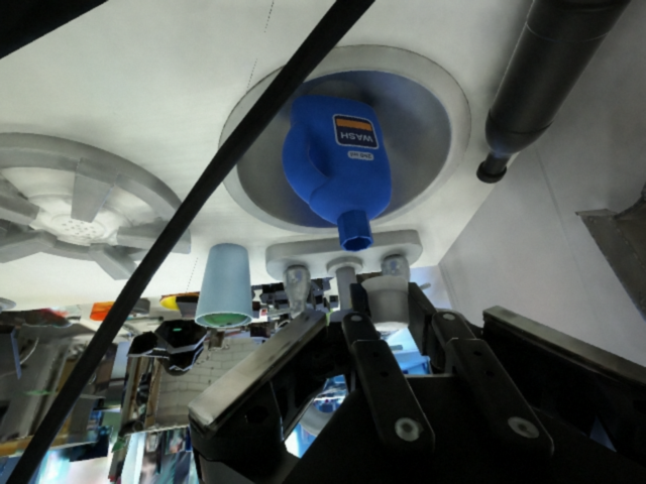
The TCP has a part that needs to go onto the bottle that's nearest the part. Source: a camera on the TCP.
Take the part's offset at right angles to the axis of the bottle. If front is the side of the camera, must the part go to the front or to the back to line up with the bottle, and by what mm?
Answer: To the back, 3.0 mm.
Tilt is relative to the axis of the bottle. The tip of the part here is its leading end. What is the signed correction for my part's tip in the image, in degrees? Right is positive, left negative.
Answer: -6°
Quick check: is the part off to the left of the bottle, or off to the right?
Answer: It's off to the right.
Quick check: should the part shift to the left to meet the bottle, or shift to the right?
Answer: It should shift to the left.
